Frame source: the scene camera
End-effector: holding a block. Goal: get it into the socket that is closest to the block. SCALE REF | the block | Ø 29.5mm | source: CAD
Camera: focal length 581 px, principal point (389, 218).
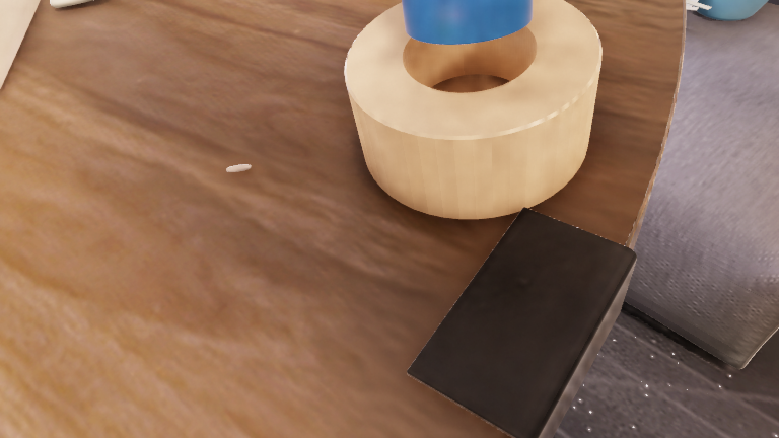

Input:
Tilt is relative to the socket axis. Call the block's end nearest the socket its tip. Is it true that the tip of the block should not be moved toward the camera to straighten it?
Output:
Yes

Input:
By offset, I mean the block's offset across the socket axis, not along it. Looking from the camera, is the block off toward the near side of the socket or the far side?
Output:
Far side

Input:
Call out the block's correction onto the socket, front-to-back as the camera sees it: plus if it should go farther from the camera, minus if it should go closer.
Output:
-1.7 mm

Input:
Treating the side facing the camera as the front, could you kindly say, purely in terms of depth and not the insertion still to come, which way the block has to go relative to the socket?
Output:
Toward the front
